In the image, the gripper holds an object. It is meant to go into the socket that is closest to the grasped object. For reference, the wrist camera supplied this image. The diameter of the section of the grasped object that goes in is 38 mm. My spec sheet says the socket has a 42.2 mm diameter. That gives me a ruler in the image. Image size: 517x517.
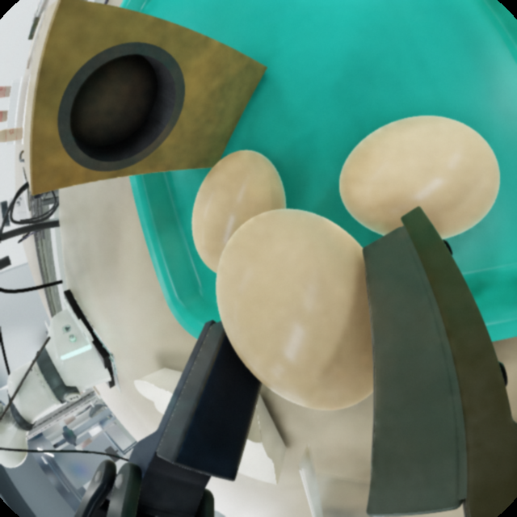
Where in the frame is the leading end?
(249, 219)

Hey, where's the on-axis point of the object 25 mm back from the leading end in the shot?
(301, 302)

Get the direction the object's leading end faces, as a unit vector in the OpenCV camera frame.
[-0.53, -0.84, -0.04]

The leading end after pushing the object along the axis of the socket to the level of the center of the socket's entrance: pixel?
(139, 124)

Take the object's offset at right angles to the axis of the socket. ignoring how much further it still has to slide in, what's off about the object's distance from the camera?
it's too far

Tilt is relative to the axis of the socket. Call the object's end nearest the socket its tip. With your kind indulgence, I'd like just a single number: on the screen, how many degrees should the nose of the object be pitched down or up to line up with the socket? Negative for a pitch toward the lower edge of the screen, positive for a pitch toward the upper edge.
-16°

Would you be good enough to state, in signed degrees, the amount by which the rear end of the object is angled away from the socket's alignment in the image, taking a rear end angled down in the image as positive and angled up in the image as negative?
+16°

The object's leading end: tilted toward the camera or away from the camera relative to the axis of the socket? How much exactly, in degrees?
toward, 14°

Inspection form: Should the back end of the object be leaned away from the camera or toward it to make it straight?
The back end should be leaned 14° toward the camera.

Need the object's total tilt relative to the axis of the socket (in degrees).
21°
